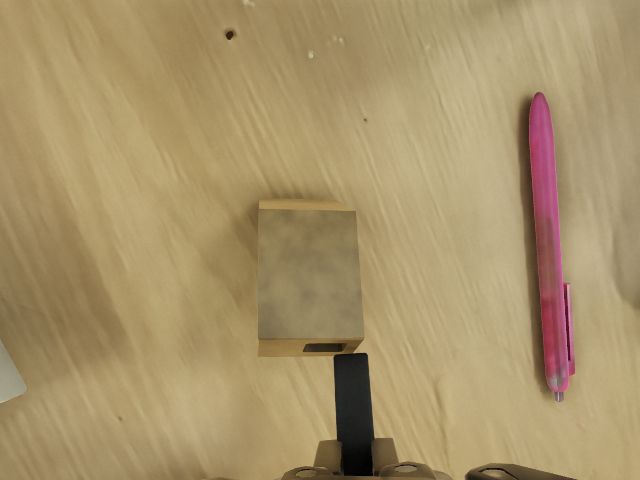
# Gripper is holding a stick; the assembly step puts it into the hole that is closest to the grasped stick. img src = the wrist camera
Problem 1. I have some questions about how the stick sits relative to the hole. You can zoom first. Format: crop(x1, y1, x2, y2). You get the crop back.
crop(260, 290, 450, 480)
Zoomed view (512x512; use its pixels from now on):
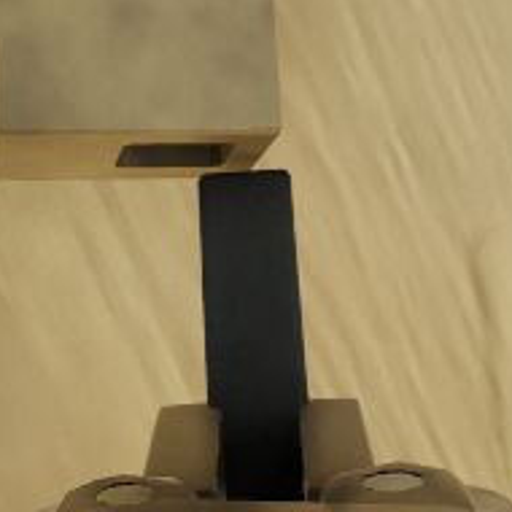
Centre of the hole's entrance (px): [173, 155]
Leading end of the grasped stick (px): [245, 181]
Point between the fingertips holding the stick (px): [265, 492]
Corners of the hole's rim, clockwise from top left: [122, 144], [238, 143], [221, 166], [113, 167]
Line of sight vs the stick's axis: 73°
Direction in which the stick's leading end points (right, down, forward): [-0.03, -0.87, 0.49]
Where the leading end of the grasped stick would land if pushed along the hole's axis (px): [244, 161]

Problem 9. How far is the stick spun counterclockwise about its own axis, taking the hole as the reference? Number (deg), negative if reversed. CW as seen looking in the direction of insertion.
12

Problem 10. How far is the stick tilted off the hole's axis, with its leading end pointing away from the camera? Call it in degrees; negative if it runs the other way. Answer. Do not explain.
6

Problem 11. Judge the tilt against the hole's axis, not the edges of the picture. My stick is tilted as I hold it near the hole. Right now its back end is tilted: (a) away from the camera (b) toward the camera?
b

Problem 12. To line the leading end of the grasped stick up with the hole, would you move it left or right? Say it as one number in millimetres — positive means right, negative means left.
-8.5

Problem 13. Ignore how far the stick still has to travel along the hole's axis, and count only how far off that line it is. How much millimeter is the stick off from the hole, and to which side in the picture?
8.5 mm to the right

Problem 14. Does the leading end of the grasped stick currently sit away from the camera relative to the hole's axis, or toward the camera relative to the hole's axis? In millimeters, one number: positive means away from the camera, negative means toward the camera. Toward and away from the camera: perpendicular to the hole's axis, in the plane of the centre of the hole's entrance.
4.9

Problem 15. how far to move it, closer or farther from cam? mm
closer, 4.9 mm
